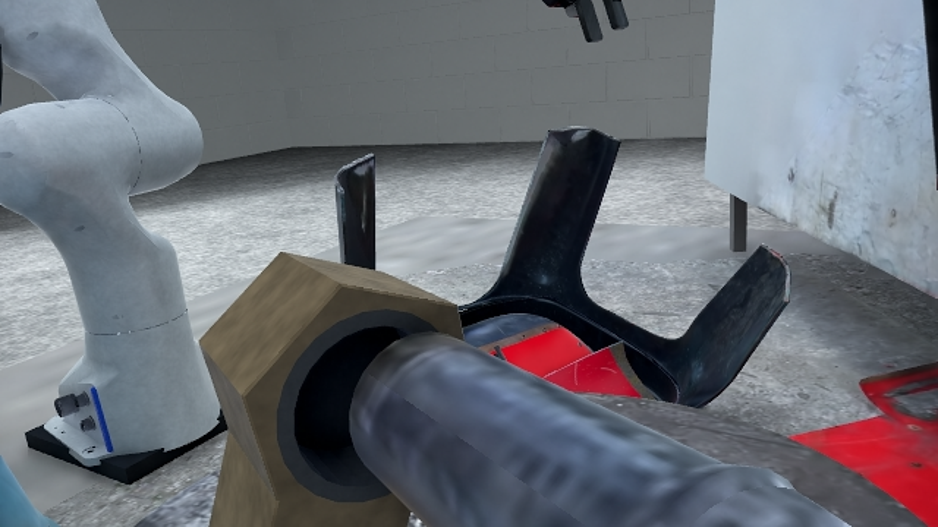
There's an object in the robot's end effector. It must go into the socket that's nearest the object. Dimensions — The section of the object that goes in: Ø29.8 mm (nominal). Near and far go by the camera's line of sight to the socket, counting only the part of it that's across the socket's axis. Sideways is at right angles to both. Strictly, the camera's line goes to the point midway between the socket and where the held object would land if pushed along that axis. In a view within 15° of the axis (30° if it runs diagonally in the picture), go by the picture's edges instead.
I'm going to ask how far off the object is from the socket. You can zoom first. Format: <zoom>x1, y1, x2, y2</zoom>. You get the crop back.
<zoom>150, 57, 620, 527</zoom>
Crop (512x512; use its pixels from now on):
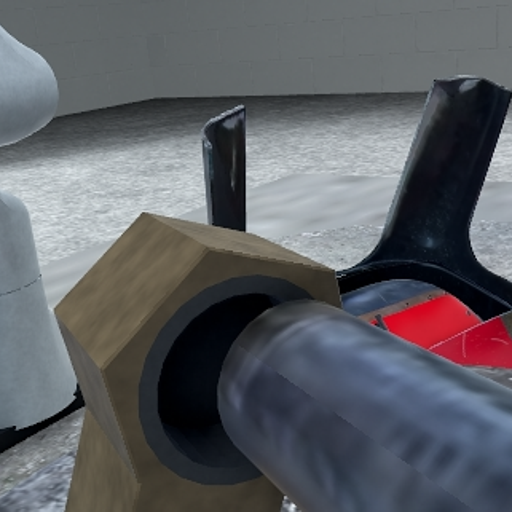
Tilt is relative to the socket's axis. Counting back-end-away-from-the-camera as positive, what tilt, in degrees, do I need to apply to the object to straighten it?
2 degrees
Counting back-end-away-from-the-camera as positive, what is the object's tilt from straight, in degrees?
-2 degrees
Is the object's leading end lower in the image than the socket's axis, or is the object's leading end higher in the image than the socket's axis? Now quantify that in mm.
5 mm higher
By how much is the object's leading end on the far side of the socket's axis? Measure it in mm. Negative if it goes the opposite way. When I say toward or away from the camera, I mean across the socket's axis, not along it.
8
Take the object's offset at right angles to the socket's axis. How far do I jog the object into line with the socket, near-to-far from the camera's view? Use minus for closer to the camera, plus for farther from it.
-8 mm
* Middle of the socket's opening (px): (244,381)
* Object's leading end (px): (295,382)
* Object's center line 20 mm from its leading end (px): (353,421)
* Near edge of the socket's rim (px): (179,332)
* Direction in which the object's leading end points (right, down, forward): [-0.51, -0.14, 0.85]
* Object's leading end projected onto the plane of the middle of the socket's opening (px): (292,379)
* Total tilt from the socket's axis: 3°
